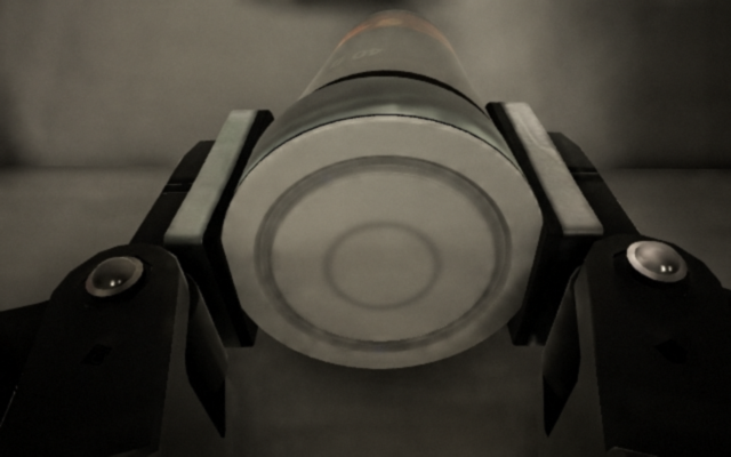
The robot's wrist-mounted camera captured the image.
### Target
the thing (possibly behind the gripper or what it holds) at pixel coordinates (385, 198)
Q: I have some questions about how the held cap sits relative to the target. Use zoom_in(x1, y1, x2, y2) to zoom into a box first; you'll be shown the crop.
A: zoom_in(150, 0, 580, 430)
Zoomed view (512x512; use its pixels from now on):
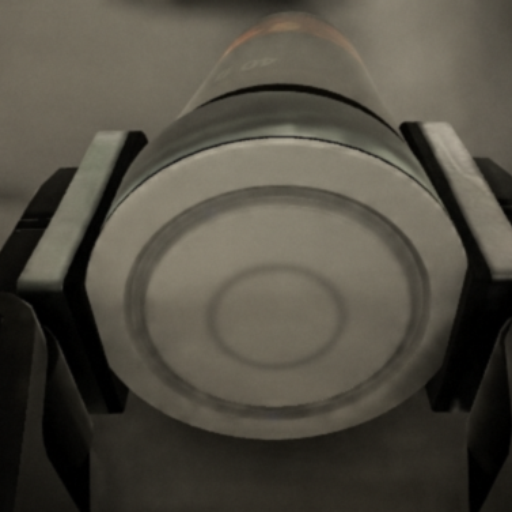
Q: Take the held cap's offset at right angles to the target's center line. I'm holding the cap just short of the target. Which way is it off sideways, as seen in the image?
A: Left.
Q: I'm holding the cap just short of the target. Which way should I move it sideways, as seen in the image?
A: Right.
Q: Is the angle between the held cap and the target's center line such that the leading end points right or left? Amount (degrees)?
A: Left, 4°
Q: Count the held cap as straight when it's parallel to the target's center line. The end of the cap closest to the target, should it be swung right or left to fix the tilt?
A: It should be swung right.
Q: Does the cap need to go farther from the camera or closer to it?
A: Farther from the camera, by 1.0 mm.
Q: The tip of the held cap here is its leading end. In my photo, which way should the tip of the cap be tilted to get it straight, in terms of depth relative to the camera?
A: Away from the camera
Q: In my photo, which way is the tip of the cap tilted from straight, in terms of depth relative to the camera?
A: Toward the camera
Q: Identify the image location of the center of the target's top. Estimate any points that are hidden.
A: (280, 236)
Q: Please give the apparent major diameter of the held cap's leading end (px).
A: 327 px
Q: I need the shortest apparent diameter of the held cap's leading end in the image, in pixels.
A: 273 px
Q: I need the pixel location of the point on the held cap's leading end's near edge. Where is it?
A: (287, 91)
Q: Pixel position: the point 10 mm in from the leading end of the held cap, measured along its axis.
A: (275, 304)
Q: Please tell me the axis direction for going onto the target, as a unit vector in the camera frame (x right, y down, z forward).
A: [0.07, -0.51, 0.85]
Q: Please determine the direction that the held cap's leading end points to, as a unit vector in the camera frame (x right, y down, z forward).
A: [0.00, -0.59, 0.80]
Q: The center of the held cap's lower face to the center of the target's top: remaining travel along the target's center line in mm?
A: 6.7 mm
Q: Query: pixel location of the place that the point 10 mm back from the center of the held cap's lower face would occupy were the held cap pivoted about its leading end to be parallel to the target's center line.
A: (269, 297)
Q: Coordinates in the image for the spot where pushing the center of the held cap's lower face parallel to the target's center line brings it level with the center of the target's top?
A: (275, 229)
